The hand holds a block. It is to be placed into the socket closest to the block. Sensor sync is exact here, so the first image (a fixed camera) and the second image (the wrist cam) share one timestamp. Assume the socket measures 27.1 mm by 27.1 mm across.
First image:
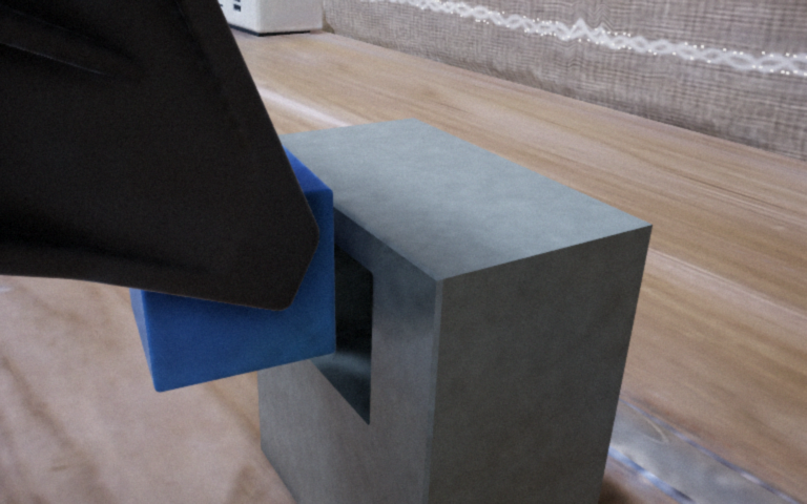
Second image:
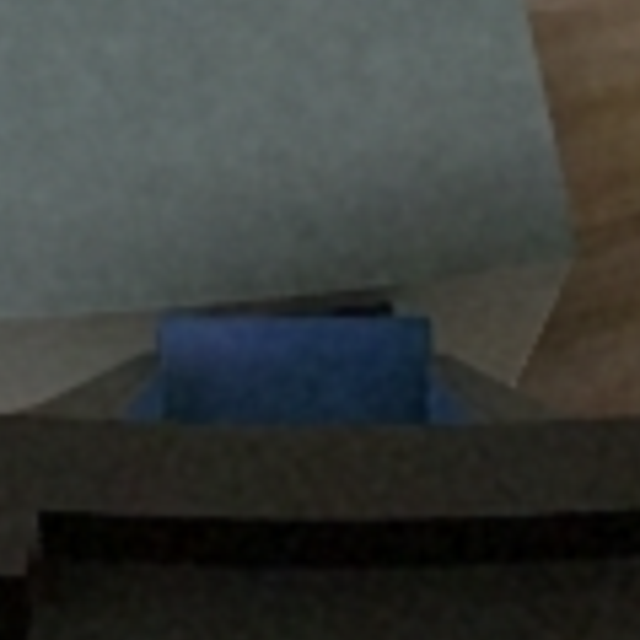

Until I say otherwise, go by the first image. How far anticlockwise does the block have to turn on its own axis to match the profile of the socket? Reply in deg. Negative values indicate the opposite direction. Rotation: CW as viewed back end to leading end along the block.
-1
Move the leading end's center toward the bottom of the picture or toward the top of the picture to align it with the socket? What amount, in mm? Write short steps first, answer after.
Leading end at (306, 241), socket at (330, 314)
Gap along the axis ≈ 4.1 mm
Pushed straight in, it lands at (331, 236)
Its miss has a component of 75.4 px toward the top of the picture
Scale that way ≈ 6.24 px/mm
Offset = 75.4 / 6.24 = 12.1 mm
So: Down, 12.1 mm
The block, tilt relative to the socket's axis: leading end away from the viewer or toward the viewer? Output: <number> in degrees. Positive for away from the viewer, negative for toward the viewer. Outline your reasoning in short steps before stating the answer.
If it were straight, the block would be seen about 67° from end-on
It's seen about 74° from end-on
Its back end leans 74 - 67 = 7° away from the viewer, so its leading end points toward the viewer
So: -7
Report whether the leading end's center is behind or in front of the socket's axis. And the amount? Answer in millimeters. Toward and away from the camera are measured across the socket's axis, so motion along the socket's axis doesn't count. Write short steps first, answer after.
The first image: leading end at (306, 241), socket at (330, 314)
The second image: leading end at (296, 349), socket at (288, 348)
Let g be the gap along the axis, d the offset away from the first image's camera, and s the offset downward in the first image
s ≈ -12.1 mm
In the first image it looks 0.7 mm out along the axis: 0.92 g + 0.39 d + 0.02 s = 0.7
In the second image it looks 0.8 mm across the axis (right is positive): -0.88 d + 0.47 s = 0.8
Solving: g = 4.1 mm, d = -7.4 mm
So: In front, 7.4 mm
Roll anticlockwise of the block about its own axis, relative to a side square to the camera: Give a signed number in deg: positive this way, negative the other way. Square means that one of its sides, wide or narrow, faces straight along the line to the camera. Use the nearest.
-25
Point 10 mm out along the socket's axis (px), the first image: (273, 329)
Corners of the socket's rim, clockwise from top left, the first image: (293, 210), (373, 273), (369, 426), (297, 345)
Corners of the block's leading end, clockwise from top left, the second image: (158, 312), (432, 313), (416, 377), (178, 377)
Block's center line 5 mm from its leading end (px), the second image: (296, 395)
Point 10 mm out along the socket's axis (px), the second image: (300, 433)
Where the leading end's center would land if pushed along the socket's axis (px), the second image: (291, 311)
